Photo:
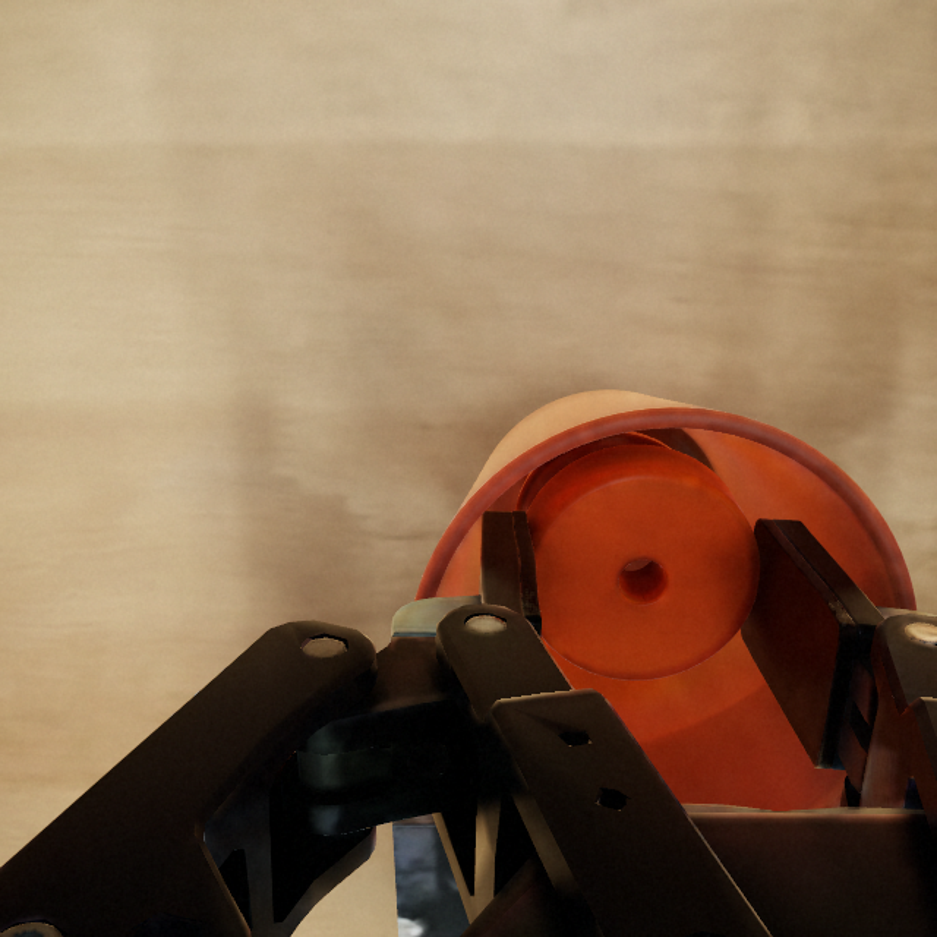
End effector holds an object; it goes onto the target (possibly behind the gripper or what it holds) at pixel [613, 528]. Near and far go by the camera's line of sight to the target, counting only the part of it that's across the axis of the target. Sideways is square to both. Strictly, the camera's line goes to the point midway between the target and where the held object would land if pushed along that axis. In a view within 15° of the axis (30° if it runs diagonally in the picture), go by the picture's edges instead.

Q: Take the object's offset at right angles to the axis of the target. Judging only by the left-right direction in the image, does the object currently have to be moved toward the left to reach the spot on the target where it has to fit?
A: Yes

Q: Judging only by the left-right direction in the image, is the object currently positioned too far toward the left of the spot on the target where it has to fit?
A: No

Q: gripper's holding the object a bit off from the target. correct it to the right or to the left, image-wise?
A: to the left

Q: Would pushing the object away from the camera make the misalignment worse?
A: No

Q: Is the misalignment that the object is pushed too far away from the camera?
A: No

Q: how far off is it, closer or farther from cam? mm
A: closer, 4 mm

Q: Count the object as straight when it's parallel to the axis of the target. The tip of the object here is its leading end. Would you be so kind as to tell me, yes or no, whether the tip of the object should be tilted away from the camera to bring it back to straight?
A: Yes
